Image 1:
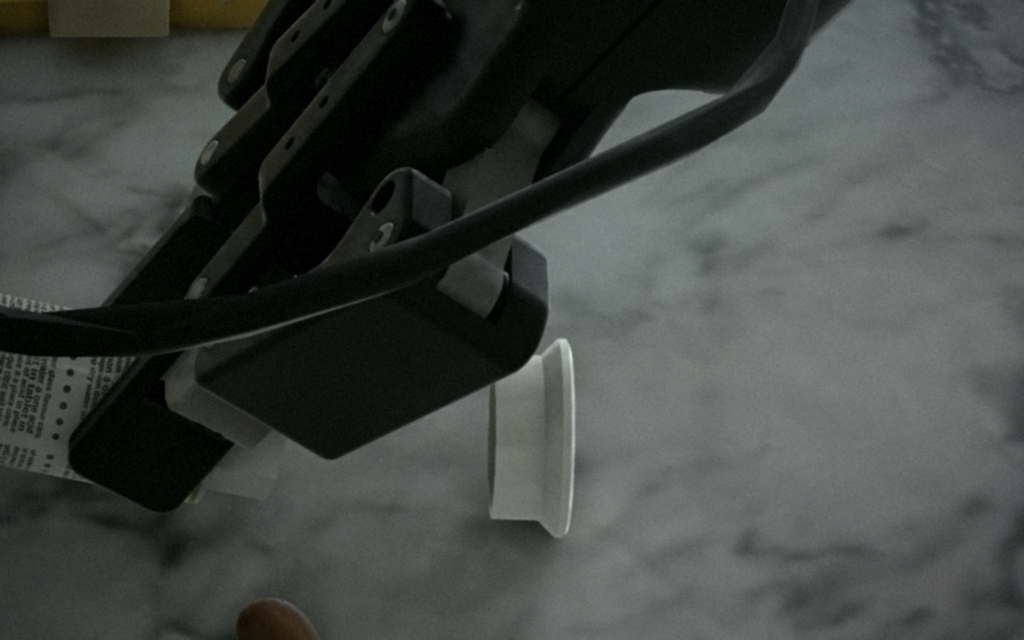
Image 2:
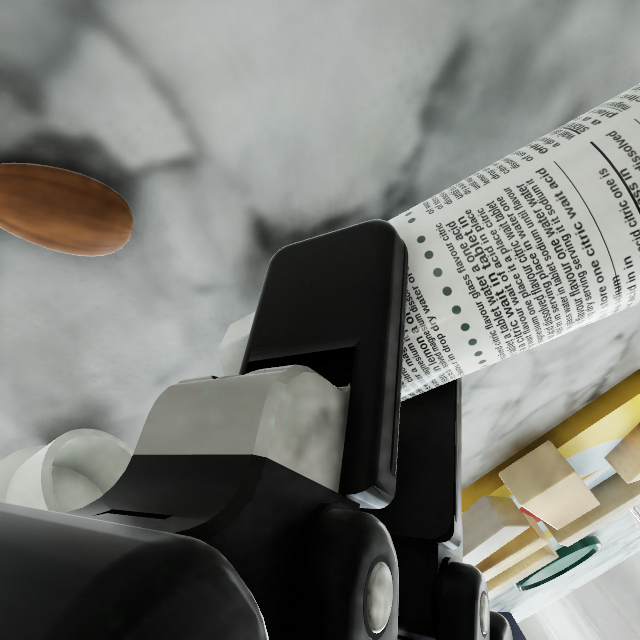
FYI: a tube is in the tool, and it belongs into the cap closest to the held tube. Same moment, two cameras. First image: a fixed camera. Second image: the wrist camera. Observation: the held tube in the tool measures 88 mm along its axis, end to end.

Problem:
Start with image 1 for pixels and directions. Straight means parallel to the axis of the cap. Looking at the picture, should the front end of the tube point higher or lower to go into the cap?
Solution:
higher
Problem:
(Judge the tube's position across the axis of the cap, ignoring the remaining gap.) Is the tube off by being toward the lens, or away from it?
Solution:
Away from the lens, 2 mm.
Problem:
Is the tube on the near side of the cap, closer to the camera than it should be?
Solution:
No
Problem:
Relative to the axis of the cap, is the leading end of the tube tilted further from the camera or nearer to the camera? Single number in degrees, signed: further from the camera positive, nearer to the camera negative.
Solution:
+9
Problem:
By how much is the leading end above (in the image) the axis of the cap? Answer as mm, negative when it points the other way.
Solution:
0
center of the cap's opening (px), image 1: (491, 437)
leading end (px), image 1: (279, 434)
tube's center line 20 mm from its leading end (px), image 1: (167, 411)
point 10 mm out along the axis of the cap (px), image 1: (435, 436)
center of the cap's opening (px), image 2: (108, 490)
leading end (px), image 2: (257, 380)
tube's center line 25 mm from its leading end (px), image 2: (373, 325)
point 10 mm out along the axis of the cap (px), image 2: (146, 462)
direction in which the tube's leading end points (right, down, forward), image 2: [-0.86, 0.43, 0.28]
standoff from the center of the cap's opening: 37 mm
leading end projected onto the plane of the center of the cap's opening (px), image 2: (113, 487)
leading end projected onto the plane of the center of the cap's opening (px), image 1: (491, 437)
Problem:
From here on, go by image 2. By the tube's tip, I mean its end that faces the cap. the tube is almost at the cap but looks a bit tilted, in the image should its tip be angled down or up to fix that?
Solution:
its tip should be angled down.
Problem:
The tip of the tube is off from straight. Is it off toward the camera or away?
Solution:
away
